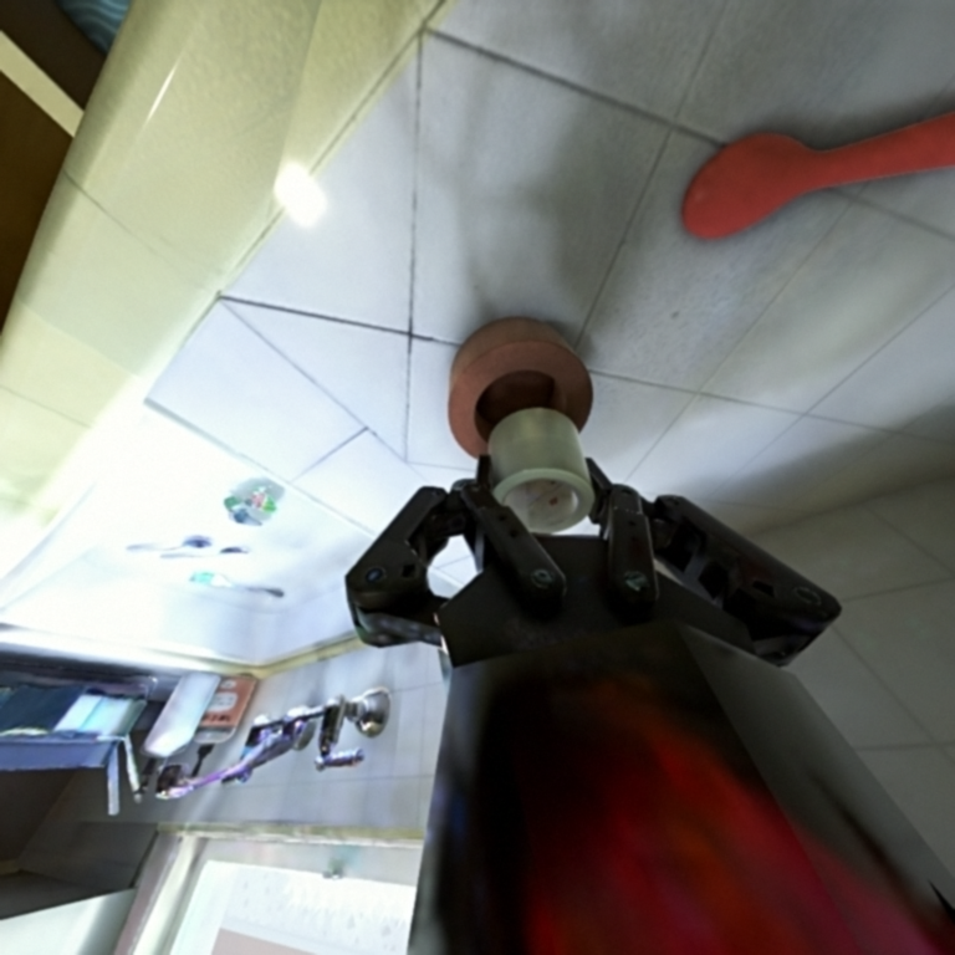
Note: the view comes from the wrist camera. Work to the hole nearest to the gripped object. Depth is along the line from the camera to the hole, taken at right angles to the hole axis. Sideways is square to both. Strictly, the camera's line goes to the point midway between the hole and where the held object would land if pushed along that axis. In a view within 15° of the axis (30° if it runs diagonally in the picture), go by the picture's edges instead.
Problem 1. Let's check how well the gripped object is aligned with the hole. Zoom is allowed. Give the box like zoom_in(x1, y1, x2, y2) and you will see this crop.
zoom_in(400, 300, 620, 520)
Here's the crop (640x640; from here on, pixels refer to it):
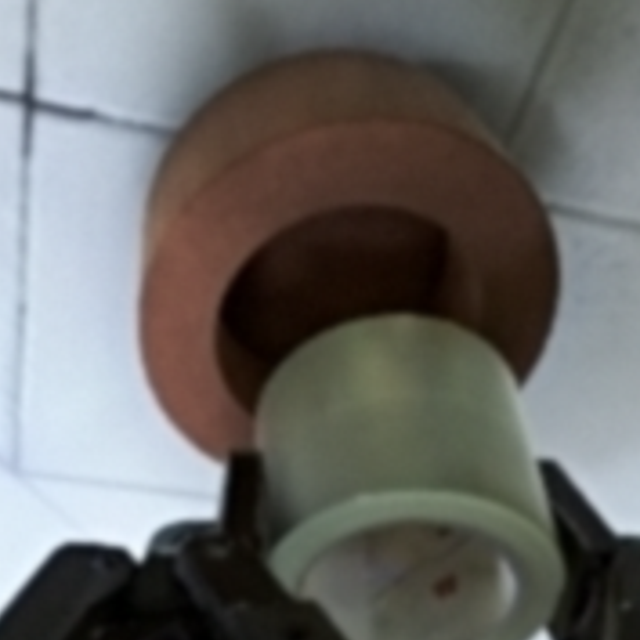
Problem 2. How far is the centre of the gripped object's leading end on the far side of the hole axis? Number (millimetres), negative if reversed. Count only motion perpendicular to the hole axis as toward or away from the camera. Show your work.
Leading end at (383, 425), hole at (347, 336)
Gap along the axis ≈ 10.1 mm
Pushed straight in, it lands at (375, 398)
Its miss has a component of 67.5 px to the far side
Scale that way ≈ 3.68 px/mm
Offset = 67.5 / 3.68 = 18.3 mm
=> 18.3
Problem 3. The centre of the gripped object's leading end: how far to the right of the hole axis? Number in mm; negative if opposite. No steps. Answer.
1.8
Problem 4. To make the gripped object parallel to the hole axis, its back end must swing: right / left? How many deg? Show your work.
Leading end at (383, 425)
30 mm back along its center line: (396, 526)
If it were straight, that would be at (413, 521)
The difference has a component of 18.2 px left
At about 5.26 px/mm, that's 18.2 / 5.26 = 3.5 mm
Its back end leans asin(3.5 / 30) = 7° that way, so its leading end points right
=> 7 degrees right
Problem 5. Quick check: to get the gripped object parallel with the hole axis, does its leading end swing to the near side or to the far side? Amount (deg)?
0 degrees
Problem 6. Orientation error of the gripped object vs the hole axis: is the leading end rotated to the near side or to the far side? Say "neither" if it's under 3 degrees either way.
neither
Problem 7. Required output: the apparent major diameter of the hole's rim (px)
276
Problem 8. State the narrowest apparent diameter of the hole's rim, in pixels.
227
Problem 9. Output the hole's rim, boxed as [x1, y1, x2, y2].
[214, 204, 481, 441]
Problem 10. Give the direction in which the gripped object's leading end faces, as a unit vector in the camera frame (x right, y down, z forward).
[0.05, -0.73, 0.68]
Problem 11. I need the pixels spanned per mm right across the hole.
4.8
